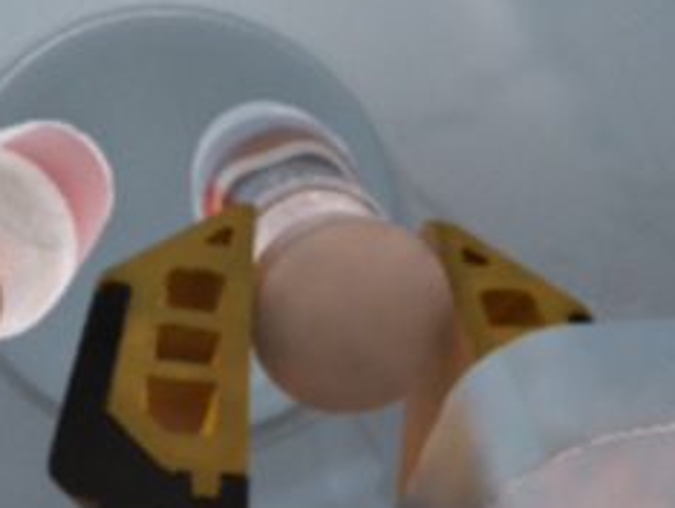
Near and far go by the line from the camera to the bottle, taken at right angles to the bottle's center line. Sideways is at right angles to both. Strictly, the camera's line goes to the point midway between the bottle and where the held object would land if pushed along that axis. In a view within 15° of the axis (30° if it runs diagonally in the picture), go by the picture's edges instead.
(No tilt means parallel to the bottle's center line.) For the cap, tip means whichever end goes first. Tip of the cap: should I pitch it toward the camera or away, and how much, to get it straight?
Toward, 7°

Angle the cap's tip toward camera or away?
toward
